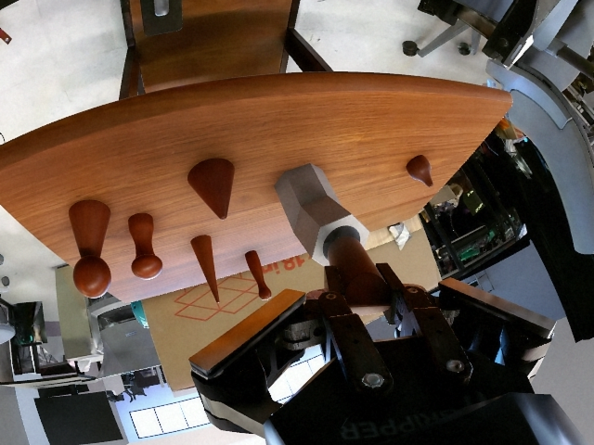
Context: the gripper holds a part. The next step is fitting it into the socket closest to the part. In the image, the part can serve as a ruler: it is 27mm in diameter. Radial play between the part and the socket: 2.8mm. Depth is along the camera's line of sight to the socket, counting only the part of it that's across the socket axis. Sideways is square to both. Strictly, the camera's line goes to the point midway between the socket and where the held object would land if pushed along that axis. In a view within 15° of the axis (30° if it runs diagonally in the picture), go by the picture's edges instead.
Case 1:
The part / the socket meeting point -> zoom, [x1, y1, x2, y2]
[300, 200, 470, 370]
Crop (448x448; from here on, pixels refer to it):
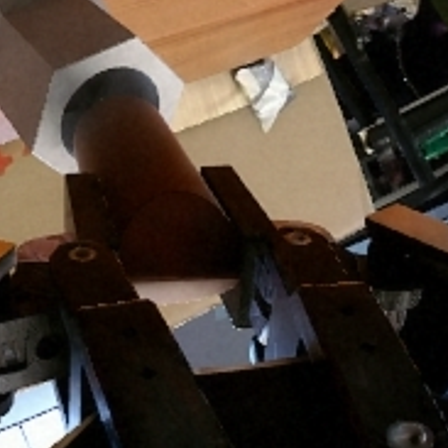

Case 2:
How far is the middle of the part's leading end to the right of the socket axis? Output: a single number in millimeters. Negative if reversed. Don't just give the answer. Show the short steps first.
Leading end at (120, 140), socket at (111, 117)
Gap along the axis ≈ 11.5 mm
Pushed straight in, it lands at (102, 121)
Its miss has a component of 8.8 px to the left
Scale that way ≈ 3.42 px/mm
Offset = 8.8 / 3.42 = 2.6 mm
=> -2.6

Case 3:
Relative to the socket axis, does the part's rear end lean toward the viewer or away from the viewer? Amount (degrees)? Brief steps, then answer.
Leading end at (120, 140)
50 mm back along its center line: (155, 220)
If it were straight, that would be at (216, 244)
The difference has a component of 47.5 px toward the viewer
At about 2.82 px/mm, that's 47.5 / 2.82 = 16.8 mm
Its rear end leans asin(16.8 / 50) = 20° that way, so its leading end points away from the viewer
=> Toward, 20 degrees
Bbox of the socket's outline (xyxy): [60, 67, 159, 165]
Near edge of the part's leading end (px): (90, 106)
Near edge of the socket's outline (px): (80, 85)
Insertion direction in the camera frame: [-0.31, -0.39, 0.87]
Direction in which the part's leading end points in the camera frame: [0.01, -0.25, 0.97]
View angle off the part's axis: 23 degrees
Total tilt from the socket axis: 21 degrees
